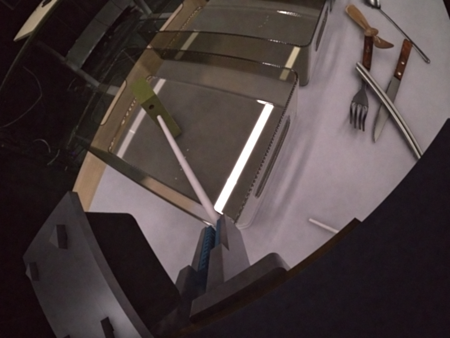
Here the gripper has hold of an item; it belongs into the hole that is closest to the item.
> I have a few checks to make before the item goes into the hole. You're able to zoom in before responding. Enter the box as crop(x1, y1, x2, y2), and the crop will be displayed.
crop(120, 70, 220, 170)
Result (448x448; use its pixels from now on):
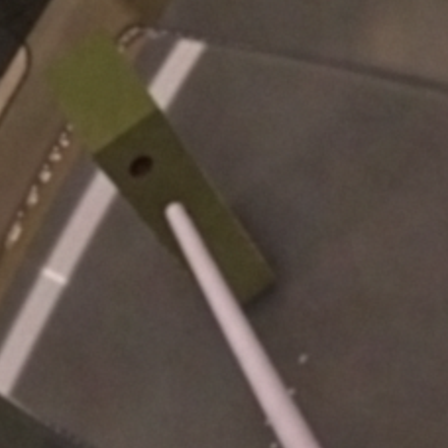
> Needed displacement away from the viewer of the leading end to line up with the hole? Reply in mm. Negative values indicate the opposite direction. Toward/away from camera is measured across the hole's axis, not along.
3.4
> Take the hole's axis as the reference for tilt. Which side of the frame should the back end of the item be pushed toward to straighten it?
Right
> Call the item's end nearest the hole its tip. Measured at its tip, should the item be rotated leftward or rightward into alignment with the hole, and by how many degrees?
Leftward, 3°
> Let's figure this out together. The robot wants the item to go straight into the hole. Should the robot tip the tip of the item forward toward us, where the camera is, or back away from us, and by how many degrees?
Forward toward us, 9 degrees.
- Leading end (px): [173, 209]
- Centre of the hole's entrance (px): [141, 166]
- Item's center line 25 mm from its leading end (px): [208, 275]
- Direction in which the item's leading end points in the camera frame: [-0.49, -0.71, 0.51]
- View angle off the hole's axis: 44°
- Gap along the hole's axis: 21.0 mm
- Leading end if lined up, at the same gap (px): [175, 220]
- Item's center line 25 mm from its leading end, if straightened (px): [222, 283]
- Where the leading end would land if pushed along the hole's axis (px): [139, 155]
